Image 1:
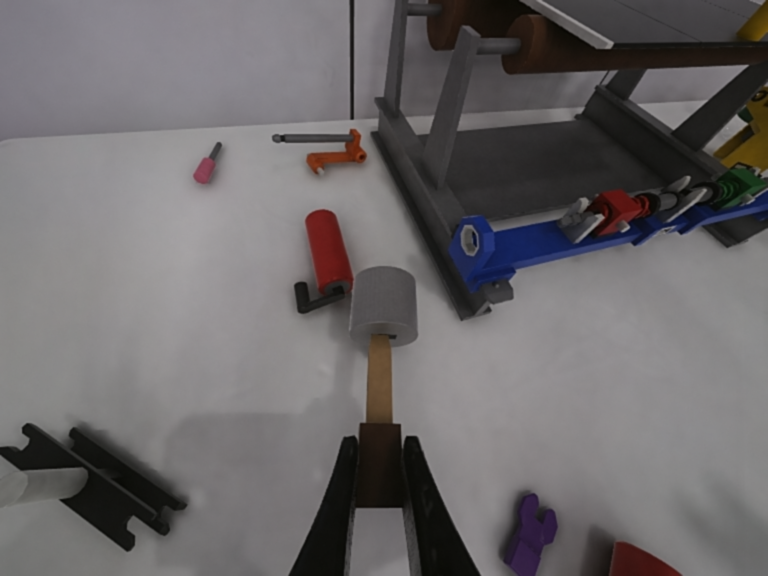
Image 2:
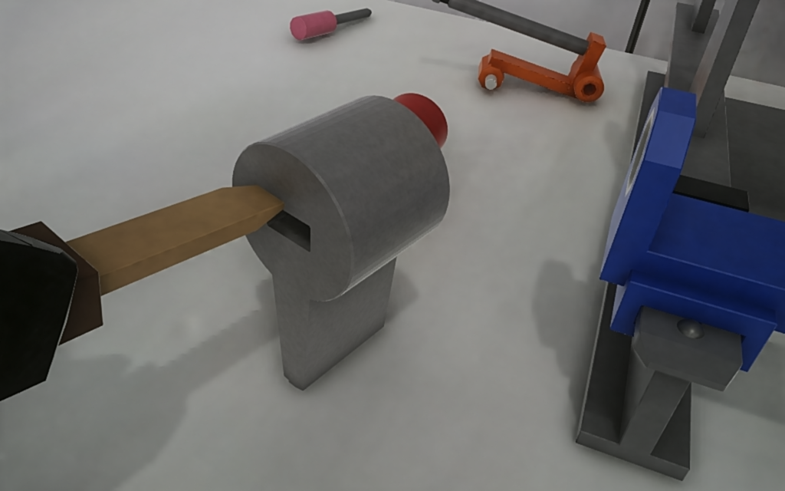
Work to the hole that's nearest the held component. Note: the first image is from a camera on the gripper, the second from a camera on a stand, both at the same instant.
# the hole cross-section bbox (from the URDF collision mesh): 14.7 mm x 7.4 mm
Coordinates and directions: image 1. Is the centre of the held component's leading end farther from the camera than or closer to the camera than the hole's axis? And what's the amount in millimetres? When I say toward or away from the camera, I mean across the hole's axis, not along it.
closer, 8 mm

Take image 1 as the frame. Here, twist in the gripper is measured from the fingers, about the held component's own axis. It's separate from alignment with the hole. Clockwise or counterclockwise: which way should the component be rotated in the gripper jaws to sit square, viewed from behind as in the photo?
Counterclockwise

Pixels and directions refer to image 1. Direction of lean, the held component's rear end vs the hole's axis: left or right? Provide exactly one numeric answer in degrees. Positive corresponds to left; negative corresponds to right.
-1

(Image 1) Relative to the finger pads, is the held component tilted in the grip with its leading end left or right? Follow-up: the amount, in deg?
right, 1°

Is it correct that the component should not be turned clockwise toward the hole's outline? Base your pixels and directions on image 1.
Yes

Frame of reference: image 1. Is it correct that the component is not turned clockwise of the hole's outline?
No

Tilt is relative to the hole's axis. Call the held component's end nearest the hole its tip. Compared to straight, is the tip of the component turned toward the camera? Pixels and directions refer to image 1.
No

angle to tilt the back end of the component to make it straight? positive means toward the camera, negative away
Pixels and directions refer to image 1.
-7°
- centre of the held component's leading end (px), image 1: [379, 335]
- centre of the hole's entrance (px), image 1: [383, 336]
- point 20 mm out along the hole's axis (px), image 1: [383, 371]
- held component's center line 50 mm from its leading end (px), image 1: [378, 437]
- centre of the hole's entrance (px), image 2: [287, 225]
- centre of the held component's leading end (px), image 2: [271, 196]
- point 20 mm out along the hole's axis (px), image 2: [217, 265]
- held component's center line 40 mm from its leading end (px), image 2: [102, 261]
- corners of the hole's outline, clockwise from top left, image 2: [265, 199], [310, 226], [310, 252], [266, 225]
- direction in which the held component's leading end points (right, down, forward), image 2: [0.62, -0.34, 0.70]
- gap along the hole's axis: 2 mm
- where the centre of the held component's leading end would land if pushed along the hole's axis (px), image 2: [278, 192]
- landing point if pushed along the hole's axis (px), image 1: [379, 331]

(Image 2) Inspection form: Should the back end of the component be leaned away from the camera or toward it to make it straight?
The back end should be leaned 5° away from the camera.

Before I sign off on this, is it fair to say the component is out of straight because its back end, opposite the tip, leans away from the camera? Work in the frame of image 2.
No
